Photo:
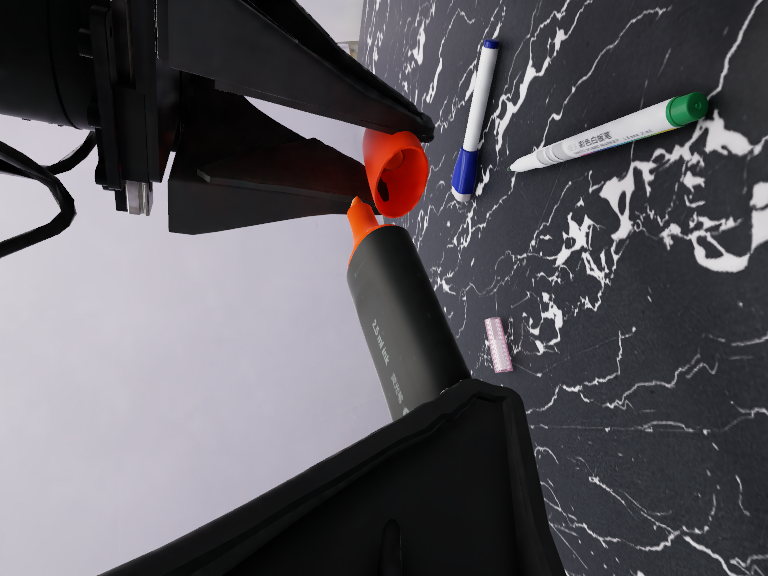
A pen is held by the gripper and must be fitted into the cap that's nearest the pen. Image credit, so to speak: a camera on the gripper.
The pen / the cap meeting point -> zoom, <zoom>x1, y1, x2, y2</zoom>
<zoom>260, 50, 530, 320</zoom>
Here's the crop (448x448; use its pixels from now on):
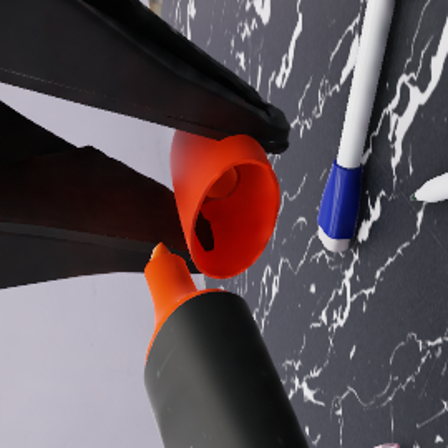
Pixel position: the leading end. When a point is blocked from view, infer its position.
(156, 247)
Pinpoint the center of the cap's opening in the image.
(234, 222)
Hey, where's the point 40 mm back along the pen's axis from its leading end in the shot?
(217, 410)
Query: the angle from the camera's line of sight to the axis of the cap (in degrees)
34.3°
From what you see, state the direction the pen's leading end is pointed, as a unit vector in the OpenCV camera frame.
[-0.28, -0.76, 0.58]
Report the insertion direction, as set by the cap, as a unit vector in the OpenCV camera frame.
[-0.18, -0.70, 0.69]
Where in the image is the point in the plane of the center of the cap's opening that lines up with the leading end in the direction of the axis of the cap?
(154, 238)
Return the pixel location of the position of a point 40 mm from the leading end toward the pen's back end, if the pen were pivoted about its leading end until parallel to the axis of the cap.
(192, 393)
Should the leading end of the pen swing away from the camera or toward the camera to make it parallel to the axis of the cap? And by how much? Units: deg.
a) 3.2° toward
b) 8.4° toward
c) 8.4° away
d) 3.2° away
c
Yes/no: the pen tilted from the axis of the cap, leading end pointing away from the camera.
No
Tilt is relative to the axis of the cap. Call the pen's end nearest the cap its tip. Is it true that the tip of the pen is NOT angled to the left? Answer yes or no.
no
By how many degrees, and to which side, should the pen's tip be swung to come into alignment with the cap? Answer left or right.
3.8 degrees, right
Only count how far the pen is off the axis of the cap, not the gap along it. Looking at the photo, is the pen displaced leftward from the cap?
Yes
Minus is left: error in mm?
-15.6 mm
